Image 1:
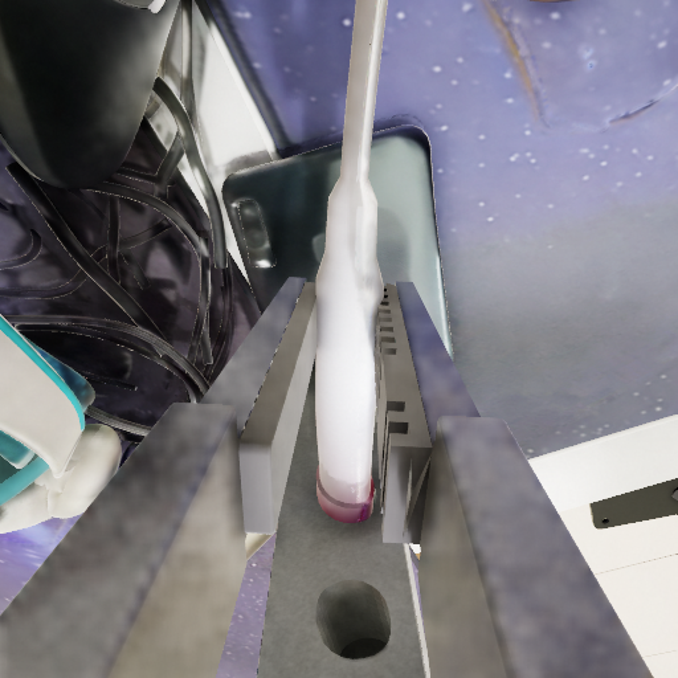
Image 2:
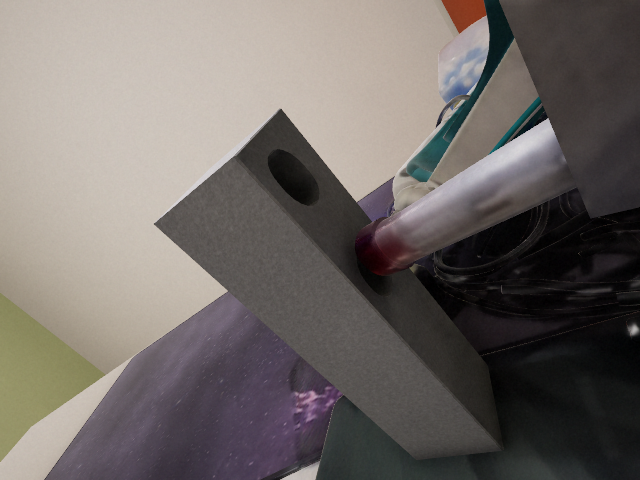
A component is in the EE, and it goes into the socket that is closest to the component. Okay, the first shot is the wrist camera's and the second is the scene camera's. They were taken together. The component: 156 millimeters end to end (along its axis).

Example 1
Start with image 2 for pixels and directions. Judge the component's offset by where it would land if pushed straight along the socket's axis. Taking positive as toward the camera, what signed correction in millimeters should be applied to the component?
-2.9 mm
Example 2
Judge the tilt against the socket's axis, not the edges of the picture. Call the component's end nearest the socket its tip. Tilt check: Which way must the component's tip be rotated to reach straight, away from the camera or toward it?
The tip must be rotated 16.5° toward the camera.
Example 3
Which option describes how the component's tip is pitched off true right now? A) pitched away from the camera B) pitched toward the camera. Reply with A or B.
A
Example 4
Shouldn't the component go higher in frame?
No
